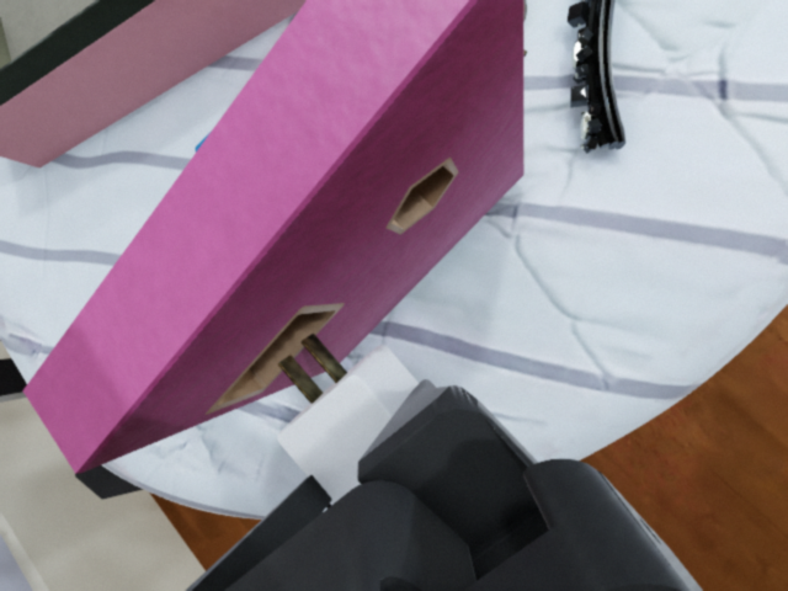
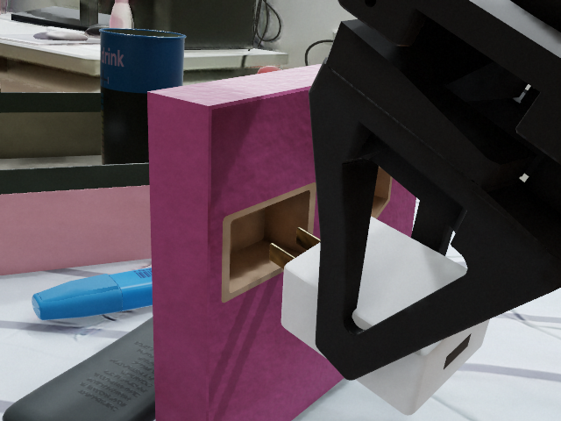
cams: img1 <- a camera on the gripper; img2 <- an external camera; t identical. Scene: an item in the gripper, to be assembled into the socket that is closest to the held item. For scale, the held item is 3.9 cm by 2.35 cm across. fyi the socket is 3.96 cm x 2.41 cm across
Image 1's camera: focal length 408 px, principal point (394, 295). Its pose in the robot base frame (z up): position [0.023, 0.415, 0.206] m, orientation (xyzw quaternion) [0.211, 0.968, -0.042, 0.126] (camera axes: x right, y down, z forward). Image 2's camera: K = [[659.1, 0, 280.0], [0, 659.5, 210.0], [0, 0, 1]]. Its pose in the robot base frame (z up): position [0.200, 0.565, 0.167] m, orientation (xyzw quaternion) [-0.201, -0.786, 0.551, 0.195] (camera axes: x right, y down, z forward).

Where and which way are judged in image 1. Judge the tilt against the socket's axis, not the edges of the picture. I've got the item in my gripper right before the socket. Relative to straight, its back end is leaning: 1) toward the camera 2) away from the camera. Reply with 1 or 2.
2
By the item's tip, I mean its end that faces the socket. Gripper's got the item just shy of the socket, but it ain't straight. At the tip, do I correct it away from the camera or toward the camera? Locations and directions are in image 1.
Away
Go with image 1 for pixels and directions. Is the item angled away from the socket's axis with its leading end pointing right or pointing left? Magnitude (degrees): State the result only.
Left, 1 degree
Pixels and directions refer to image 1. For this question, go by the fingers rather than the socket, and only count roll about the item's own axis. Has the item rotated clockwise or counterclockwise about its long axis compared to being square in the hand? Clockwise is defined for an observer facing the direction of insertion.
Counterclockwise
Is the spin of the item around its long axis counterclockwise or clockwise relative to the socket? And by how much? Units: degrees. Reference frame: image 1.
Counterclockwise, 11 degrees
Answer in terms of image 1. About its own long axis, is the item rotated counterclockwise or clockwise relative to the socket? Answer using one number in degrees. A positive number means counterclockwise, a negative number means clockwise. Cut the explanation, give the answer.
11
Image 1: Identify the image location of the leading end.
(295, 348)
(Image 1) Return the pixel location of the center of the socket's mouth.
(279, 355)
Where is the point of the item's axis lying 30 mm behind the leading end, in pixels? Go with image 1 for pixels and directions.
(357, 420)
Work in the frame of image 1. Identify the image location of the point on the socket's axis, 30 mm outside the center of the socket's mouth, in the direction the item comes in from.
(340, 430)
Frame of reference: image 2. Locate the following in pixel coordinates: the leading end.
(284, 242)
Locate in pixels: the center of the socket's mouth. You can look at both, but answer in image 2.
(271, 239)
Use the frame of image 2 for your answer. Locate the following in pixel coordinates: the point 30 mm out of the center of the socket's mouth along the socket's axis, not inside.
(350, 268)
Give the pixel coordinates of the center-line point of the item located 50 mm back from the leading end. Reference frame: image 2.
(411, 322)
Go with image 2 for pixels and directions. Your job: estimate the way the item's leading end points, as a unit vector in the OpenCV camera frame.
[-0.72, -0.42, 0.56]
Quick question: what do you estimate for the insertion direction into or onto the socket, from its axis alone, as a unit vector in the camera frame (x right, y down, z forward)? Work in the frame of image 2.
[-0.78, -0.26, 0.56]
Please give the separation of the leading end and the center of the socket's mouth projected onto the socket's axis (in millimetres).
1.5 mm
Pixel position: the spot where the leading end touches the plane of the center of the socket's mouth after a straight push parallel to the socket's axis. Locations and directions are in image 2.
(280, 241)
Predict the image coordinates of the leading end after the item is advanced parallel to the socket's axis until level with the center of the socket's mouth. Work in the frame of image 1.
(292, 344)
